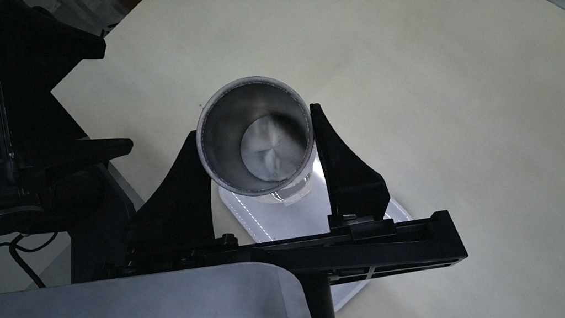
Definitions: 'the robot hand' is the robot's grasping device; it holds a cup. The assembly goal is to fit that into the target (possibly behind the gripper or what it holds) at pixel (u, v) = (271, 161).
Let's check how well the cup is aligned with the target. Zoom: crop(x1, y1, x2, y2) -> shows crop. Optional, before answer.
crop(190, 40, 360, 210)
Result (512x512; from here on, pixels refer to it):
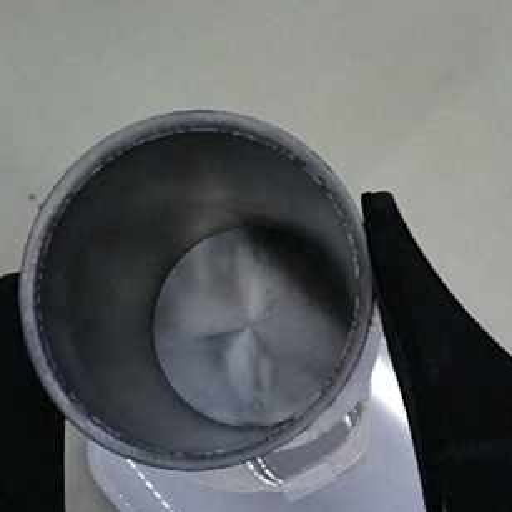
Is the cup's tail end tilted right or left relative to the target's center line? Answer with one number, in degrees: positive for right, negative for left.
-1
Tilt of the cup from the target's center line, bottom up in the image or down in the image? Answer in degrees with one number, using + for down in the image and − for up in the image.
-6
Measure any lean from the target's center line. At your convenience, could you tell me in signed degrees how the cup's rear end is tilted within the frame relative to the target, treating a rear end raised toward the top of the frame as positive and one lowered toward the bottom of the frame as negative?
-6°
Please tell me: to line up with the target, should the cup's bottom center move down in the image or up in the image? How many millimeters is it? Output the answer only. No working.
Down, 4 mm
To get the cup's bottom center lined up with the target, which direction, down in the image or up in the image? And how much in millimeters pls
Down, 4 mm
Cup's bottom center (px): (259, 331)
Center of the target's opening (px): (247, 366)
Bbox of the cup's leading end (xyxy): [143, 213, 379, 451]
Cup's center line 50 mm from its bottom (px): (222, 308)
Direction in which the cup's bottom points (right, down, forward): [0.14, 0.07, 0.99]
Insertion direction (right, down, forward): [0.13, 0.18, 0.97]
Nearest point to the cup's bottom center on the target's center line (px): (228, 346)
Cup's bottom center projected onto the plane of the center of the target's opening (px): (274, 352)
